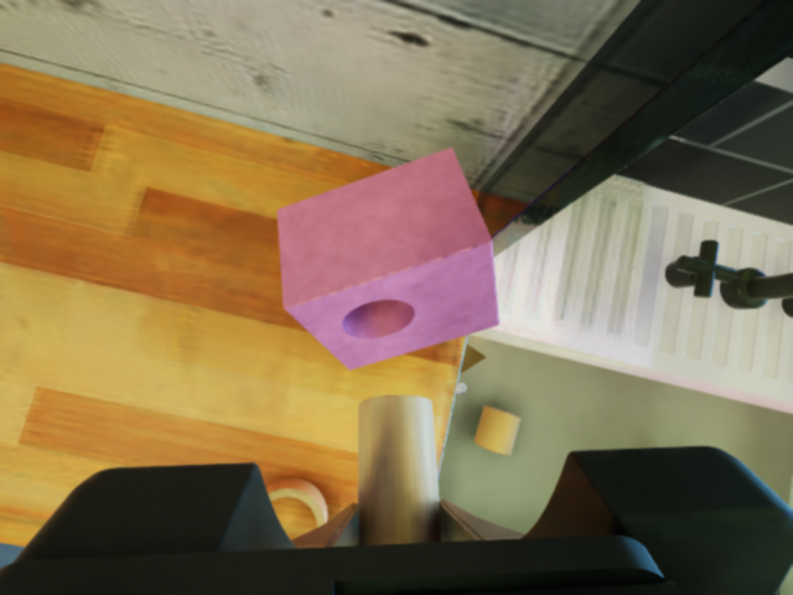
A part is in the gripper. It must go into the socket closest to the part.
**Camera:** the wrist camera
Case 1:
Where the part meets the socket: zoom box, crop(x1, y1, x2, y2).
crop(140, 190, 520, 570)
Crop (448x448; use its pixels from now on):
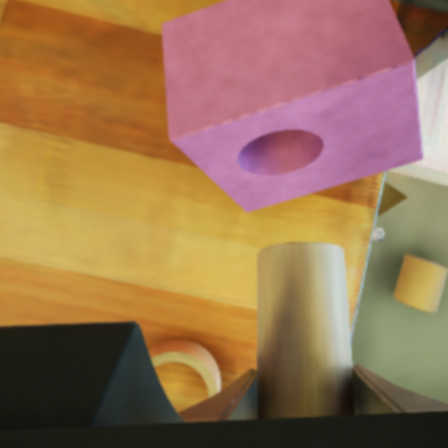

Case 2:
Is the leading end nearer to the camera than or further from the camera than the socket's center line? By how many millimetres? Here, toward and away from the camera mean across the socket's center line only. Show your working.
Leading end at (300, 250), socket at (281, 153)
Gap along the axis ≈ 31.2 mm
Pushed straight in, it lands at (283, 169)
Its miss has a component of 15.8 px further from the camera
Scale that way ≈ 1.32 px/mm
Offset = 15.8 / 1.32 = 12.0 mm
Final answer: further, 12.0 mm

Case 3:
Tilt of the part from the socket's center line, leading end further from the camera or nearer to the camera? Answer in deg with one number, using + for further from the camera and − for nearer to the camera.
-6
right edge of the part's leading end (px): (343, 248)
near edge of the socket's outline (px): (276, 131)
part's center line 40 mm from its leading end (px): (305, 386)
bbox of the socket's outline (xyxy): [237, 129, 323, 175]
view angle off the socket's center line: 61 degrees
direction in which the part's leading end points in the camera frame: [-0.04, -0.90, 0.44]
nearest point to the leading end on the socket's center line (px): (298, 238)
